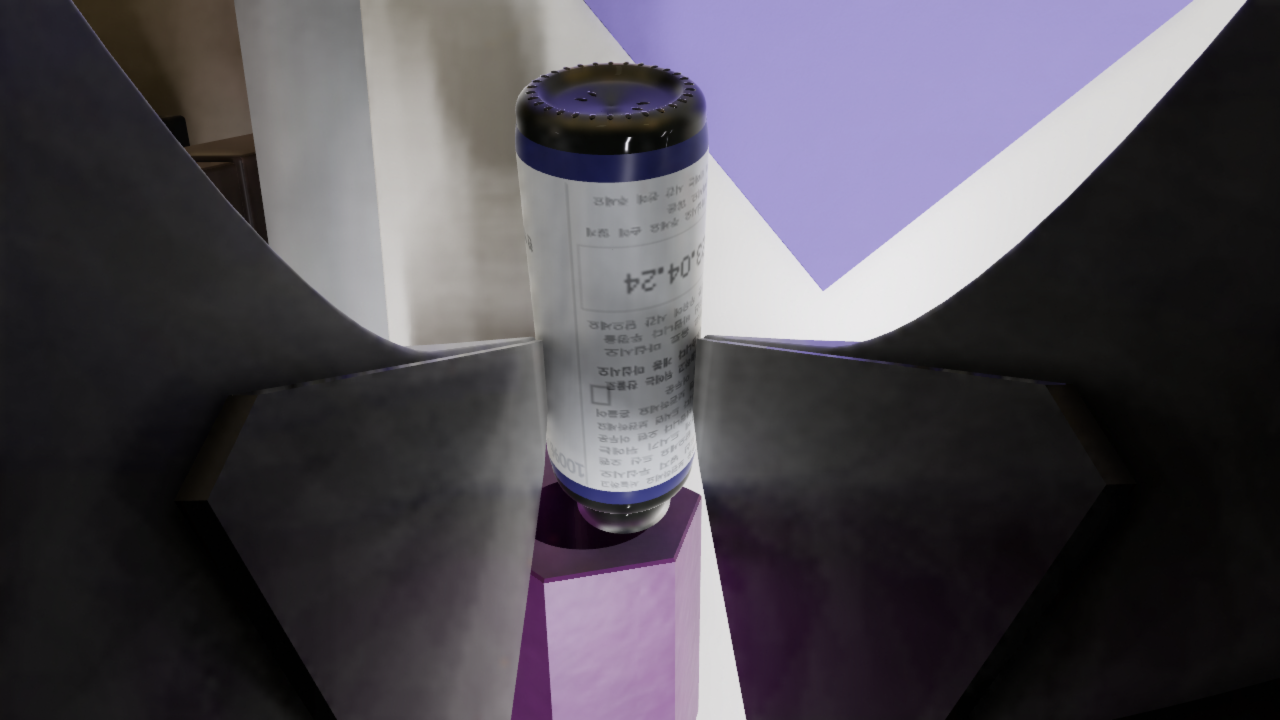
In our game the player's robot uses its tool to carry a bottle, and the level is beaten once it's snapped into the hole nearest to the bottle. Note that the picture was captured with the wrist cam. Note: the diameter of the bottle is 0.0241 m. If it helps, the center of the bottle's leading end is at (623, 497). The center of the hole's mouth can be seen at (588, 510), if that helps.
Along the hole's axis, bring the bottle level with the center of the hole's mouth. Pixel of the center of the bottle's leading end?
(624, 546)

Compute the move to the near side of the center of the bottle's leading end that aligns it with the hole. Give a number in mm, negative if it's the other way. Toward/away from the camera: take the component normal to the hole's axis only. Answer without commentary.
-12.5

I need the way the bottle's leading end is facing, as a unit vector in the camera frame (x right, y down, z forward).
[0.01, 0.80, 0.60]

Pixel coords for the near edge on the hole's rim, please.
(587, 549)

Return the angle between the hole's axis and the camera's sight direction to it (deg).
59°

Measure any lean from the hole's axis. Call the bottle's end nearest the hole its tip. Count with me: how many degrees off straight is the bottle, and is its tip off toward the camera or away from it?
16 degrees, away from the camera.

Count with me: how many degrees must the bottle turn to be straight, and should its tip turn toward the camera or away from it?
16 degrees, toward the camera.

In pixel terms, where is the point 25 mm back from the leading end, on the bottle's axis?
(619, 383)

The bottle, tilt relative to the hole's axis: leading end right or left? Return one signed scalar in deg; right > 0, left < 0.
1

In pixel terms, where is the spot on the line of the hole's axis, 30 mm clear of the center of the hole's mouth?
(582, 362)
